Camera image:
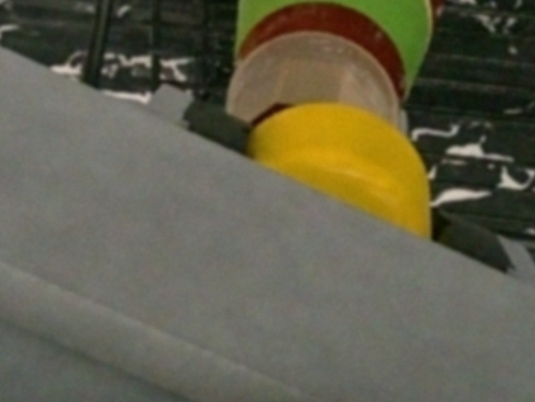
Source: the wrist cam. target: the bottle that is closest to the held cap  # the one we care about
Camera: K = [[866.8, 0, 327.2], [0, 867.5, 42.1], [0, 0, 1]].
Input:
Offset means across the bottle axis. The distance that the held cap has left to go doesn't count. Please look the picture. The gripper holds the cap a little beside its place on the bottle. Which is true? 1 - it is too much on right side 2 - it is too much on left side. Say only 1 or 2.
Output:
1
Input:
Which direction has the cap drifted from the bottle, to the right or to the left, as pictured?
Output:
It has drifted to the right.
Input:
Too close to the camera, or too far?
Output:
Too far.
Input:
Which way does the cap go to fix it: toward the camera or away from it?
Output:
Toward the camera, 2 mm.
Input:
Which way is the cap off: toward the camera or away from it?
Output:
Away from the camera, 2 mm.
